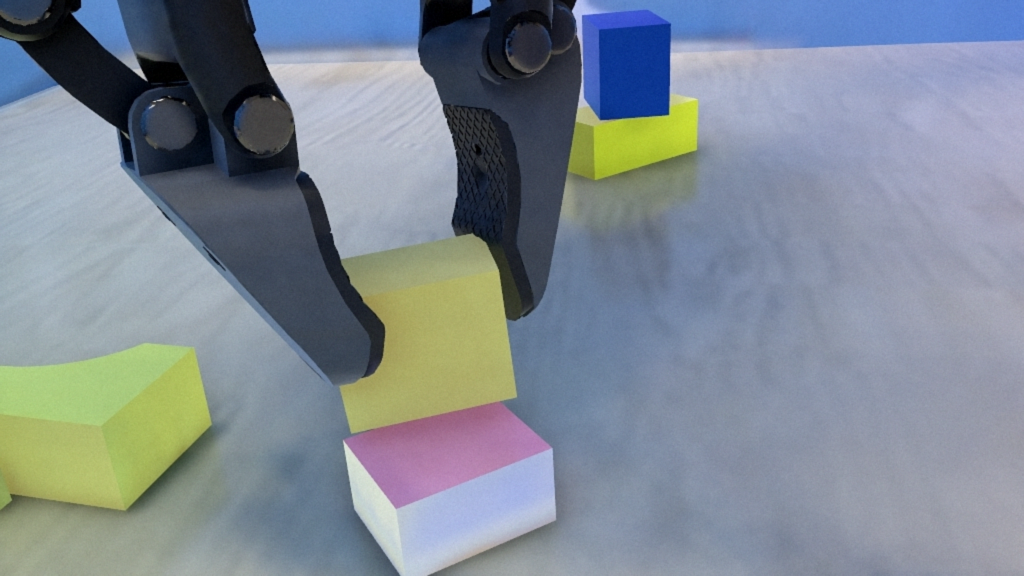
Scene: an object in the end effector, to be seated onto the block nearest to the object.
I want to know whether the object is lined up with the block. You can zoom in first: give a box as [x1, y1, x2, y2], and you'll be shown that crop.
[230, 126, 680, 576]
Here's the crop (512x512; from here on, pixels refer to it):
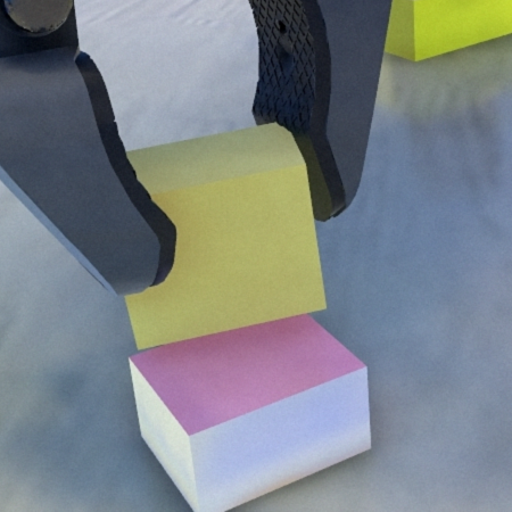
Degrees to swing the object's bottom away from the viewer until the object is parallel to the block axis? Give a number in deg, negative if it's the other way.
-2.5
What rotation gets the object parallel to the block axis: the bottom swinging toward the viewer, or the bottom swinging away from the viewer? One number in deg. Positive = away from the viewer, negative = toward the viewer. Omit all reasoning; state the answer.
-2.5
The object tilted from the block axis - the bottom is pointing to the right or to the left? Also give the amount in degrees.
Right, 3.6°
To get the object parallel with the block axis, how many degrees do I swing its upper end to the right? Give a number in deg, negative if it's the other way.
+3.6
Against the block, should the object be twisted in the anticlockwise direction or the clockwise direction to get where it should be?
anticlockwise
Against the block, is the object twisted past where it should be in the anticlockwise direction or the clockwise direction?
clockwise
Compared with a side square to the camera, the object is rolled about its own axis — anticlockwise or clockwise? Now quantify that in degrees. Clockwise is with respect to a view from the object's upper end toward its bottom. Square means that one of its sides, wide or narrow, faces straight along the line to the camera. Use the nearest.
Anticlockwise, 1.7°
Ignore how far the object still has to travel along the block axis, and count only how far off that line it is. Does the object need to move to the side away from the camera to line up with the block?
No
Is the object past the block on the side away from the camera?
Yes
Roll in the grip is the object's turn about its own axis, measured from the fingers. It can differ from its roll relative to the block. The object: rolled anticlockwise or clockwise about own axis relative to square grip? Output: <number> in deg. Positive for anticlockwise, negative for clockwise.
-18.3
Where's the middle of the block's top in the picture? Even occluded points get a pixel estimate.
(245, 361)
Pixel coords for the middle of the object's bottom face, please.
(226, 300)
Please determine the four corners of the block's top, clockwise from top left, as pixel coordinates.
(127, 356), (292, 299), (367, 366), (188, 436)
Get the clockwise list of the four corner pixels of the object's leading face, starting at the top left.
(132, 293), (305, 256), (326, 308), (137, 350)
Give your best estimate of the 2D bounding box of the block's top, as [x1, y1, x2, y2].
[127, 299, 367, 436]
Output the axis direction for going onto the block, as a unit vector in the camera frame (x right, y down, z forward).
[0.06, 0.91, 0.42]
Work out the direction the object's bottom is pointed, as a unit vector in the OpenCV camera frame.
[0.12, 0.88, 0.46]
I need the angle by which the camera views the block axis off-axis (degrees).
56.2°
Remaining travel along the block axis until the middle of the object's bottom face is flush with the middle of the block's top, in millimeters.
4 mm
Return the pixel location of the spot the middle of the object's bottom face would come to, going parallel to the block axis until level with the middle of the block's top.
(228, 319)
